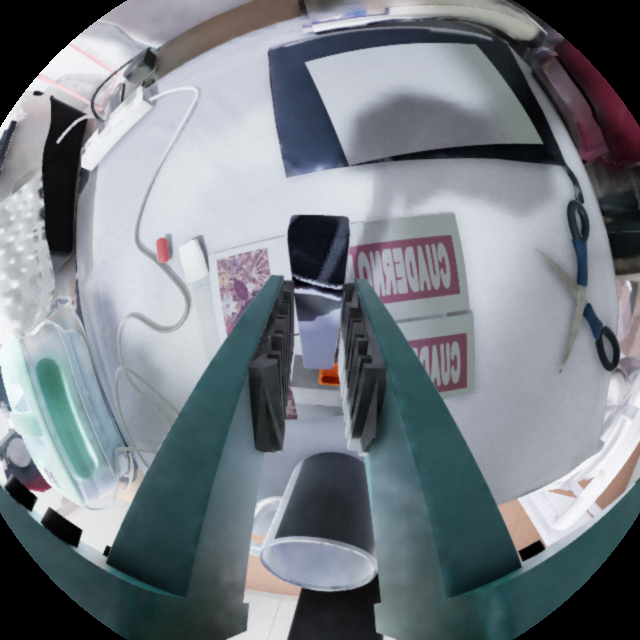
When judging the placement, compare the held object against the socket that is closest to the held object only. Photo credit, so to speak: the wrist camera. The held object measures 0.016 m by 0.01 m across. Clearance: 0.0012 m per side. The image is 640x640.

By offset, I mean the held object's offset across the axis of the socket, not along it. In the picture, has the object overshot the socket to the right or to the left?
It has overshot to the left.

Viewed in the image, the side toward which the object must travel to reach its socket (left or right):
Right

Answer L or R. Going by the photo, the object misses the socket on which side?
L
